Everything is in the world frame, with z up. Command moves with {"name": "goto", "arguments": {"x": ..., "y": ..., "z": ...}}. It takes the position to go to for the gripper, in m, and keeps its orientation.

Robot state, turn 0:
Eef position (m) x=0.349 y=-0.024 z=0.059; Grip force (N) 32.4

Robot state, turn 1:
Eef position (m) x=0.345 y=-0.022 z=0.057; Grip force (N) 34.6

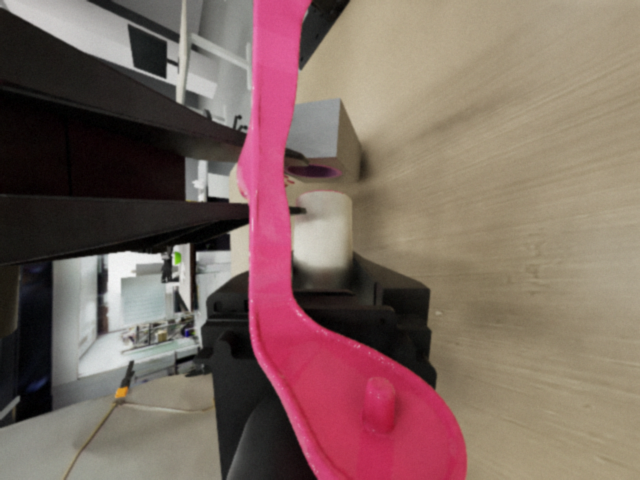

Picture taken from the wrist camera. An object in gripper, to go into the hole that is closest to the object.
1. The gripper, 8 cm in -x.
{"name": "goto", "arguments": {"x": 0.265, "y": -0.022, "z": 0.057}}
